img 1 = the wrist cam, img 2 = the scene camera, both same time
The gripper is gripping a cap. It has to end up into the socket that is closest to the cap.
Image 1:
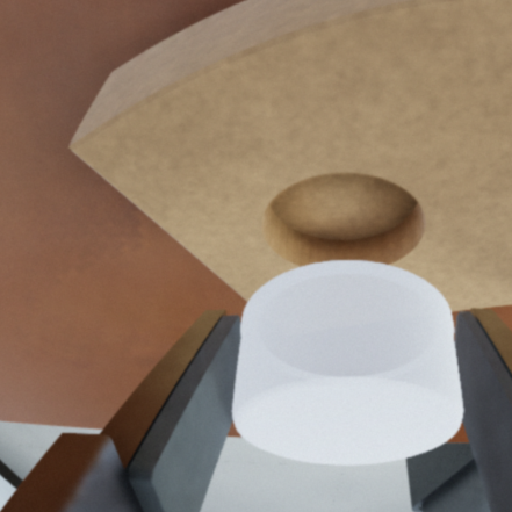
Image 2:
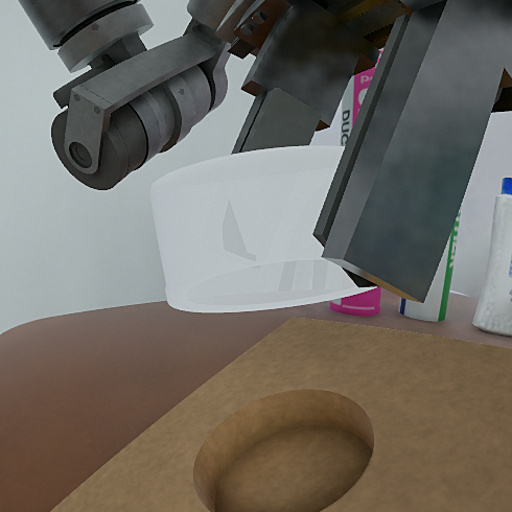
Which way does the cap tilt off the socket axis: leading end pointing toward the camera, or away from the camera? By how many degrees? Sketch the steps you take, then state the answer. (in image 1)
Leading end at (347, 334)
20 mm back along its center line: (347, 432)
If it were straight, that would be at (348, 437)
The difference has a component of 3.8 px toward the camera
At about 1.04 px/mm, that's 3.8 / 1.04 = 3.7 mm
Its tail end leans asin(3.7 / 20) = 11° that way, so its leading end points away from the camera
Answer: 11° away

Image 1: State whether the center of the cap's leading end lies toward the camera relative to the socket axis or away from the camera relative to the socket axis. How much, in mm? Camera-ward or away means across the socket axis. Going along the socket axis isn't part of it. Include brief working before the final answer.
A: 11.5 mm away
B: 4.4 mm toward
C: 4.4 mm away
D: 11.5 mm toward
Image 1: leading end at (347, 334), socket at (343, 230)
Image 2: leading end at (279, 277), socket at (279, 446)
Let g be the gap along the axis, d the offset away from image 1's camera, and s the offset to the right in image 1
s ≈ 0.3 mm
In image 1 it looks 19.8 mm out along the axis: 0.79 g + 0.62 d = 19.8
In image 2 it looks 11.2 mm across the axis (right is positive): -0.97 d + 0.26 s = 11.2
Solving: g = 34.1 mm, d = -11.5 mm
Answer: D

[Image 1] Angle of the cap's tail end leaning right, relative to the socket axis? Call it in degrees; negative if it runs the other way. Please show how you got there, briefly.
Leading end at (347, 334)
20 mm back along its center line: (347, 432)
If it were straight, that would be at (348, 437)
The difference has a component of 0.9 px left
At about 5.77 px/mm, that's 0.9 / 5.77 = 0.2 mm
Its tail end leans asin(0.2 / 20) = 1° that way, so its leading end points right
Answer: -1
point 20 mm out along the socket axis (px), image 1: (345, 298)
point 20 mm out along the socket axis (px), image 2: (248, 371)
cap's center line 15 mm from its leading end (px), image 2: (269, 194)
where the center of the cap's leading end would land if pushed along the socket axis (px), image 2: (322, 420)
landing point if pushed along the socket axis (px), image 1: (344, 200)

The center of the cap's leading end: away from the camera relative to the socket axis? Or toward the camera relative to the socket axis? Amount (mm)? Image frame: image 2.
3.6 mm away
